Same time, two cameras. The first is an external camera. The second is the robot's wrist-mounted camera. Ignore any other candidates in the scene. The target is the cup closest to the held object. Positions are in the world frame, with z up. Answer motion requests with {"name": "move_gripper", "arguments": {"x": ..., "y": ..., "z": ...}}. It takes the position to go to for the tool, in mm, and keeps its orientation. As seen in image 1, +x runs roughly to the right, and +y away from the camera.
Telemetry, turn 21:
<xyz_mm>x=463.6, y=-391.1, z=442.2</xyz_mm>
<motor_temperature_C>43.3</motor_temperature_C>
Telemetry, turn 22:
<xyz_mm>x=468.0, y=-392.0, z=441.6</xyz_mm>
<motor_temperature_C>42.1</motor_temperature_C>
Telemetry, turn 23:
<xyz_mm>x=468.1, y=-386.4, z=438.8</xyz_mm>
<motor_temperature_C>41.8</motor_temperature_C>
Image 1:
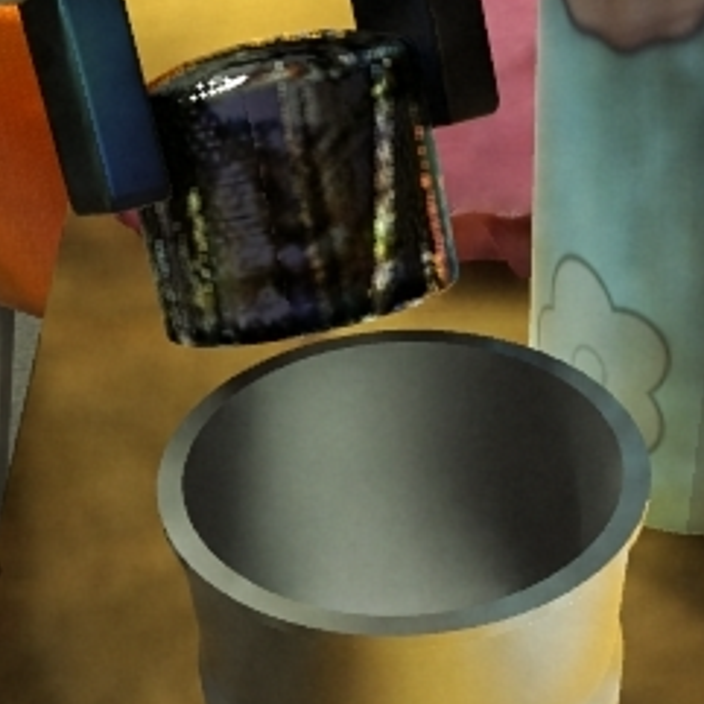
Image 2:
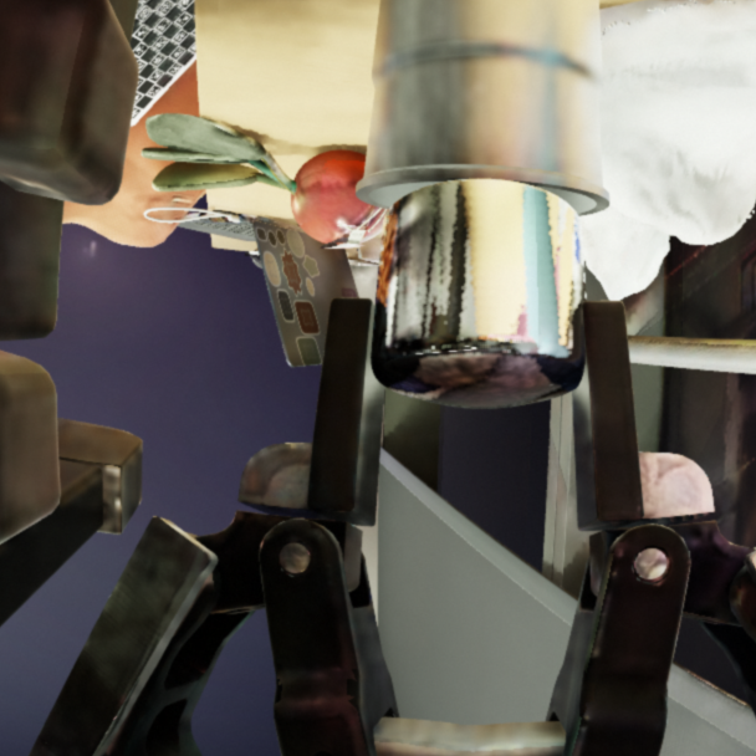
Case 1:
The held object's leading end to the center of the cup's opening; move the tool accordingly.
{"name": "move_gripper", "arguments": {"x": 474.6, "y": -409.2, "z": 429.4}}
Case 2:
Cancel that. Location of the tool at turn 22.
x=468.0, y=-392.0, z=441.6
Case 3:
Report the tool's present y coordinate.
-386.4 mm
